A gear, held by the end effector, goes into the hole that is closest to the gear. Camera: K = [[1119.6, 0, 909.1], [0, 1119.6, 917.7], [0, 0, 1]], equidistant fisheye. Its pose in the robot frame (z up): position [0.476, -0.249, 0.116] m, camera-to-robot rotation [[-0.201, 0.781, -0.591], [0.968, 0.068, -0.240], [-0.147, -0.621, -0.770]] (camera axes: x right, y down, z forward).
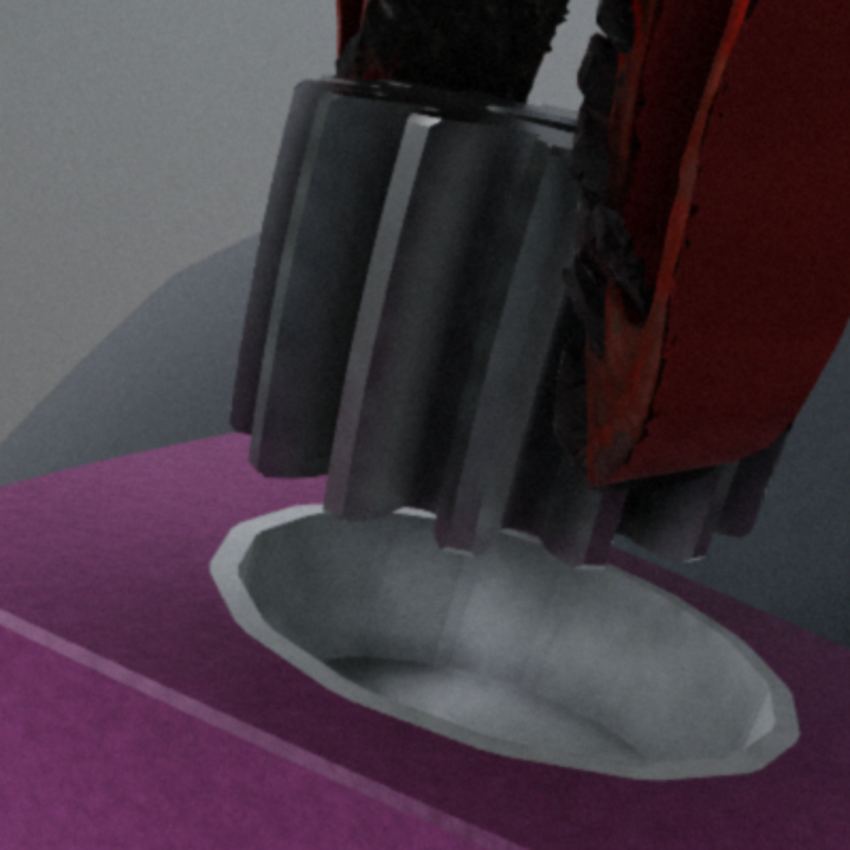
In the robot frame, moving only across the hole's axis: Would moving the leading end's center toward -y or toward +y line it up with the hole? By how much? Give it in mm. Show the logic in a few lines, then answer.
Move to the right ≈ 5.8 mm, along [-0.25, 0.76, -0.61]
Move away from the viewer ≈ -1.6 mm, along [-0.86, -0.46, -0.23]
y: 5.8 × 0.76 + -1.6 × -0.46 = 5.1 mm
Final answer: +y, 5.1 mm
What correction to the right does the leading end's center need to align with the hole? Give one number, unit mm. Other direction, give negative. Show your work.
Leading end at (499, 445), hole at (515, 615)
Gap along the axis ≈ 12.5 mm
Pushed straight in, it lands at (450, 589)
Its miss has a component of 69.7 px to the left
Scale that way ≈ 12.06 px/mm
Offset = 69.7 / 12.06 = 5.8 mm
Final answer: +5.8
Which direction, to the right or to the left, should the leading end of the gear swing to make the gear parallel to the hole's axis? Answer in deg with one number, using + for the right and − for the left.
-5
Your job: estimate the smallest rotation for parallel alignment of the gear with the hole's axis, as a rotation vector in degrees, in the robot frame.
[-2, -9, 4]
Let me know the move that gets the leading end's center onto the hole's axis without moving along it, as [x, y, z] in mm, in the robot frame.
[-0.1, 5.1, -3.2]
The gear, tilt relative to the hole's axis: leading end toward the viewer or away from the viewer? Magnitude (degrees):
Away, 9°
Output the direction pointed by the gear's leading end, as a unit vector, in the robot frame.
[0.29, -0.46, -0.84]
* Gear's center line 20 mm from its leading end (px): (570, 199)
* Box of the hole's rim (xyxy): [241, 512, 772, 761]
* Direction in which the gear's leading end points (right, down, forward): [-0.38, 0.72, 0.58]
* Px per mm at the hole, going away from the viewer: 4.1
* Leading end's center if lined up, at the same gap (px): (567, 471)
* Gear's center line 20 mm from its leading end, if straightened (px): (595, 204)
